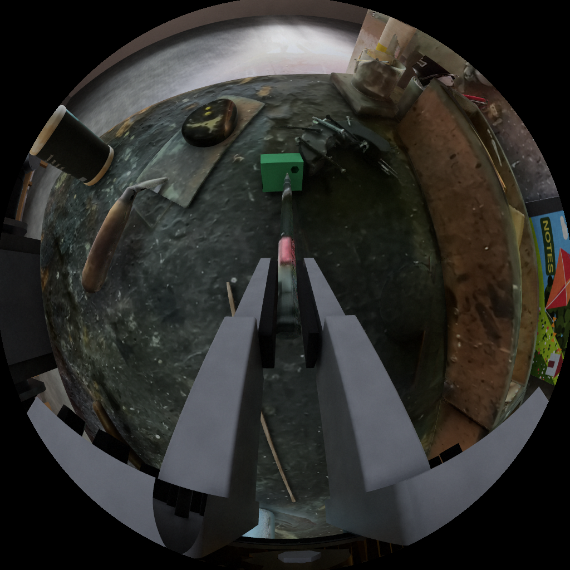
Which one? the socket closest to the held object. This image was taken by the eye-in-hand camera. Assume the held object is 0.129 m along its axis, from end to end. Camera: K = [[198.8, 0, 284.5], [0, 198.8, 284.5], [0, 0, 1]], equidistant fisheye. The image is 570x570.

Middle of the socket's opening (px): (294, 169)
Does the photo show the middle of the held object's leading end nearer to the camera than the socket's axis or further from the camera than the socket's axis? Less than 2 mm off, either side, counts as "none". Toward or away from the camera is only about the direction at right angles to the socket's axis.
Nearer
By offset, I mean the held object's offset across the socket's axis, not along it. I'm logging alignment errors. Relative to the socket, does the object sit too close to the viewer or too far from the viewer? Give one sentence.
It sits too close to the viewer.
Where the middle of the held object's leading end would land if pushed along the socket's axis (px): (285, 166)
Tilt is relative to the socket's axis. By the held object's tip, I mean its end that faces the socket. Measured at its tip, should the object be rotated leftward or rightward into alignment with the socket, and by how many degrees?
Leftward, 6°
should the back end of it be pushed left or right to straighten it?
right
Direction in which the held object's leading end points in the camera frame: [0.01, -0.85, 0.53]
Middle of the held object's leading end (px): (287, 173)
